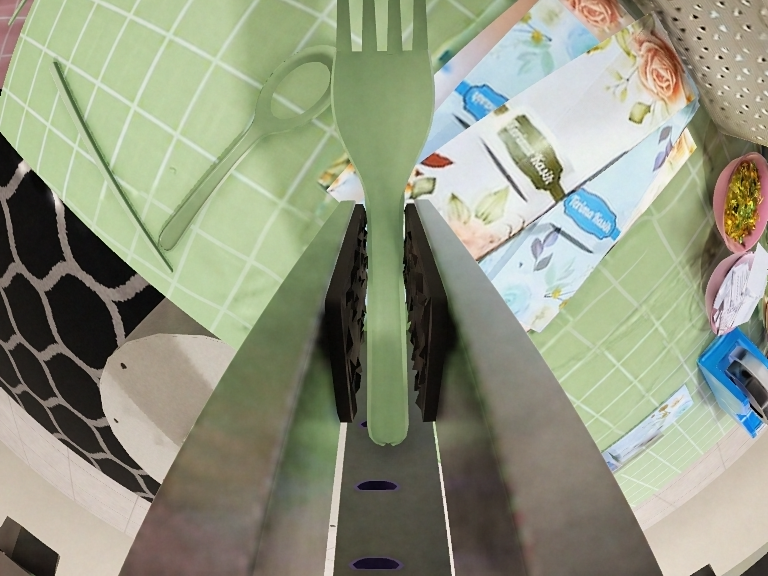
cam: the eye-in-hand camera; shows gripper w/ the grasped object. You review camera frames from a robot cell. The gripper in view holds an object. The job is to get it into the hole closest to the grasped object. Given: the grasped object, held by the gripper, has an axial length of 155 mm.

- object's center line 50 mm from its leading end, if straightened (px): (386,343)
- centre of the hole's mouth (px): (377,485)
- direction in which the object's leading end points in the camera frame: [0.01, 0.88, 0.47]
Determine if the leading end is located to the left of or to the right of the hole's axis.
right
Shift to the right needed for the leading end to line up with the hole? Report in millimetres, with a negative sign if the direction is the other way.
-4.9
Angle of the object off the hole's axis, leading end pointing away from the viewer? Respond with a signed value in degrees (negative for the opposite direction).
1
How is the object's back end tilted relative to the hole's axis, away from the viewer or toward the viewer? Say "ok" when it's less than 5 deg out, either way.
ok
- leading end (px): (388,443)
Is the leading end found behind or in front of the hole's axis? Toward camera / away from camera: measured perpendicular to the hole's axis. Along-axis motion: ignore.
behind
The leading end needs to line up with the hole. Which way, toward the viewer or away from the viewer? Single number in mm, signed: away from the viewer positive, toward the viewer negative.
-9.9
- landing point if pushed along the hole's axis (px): (388,465)
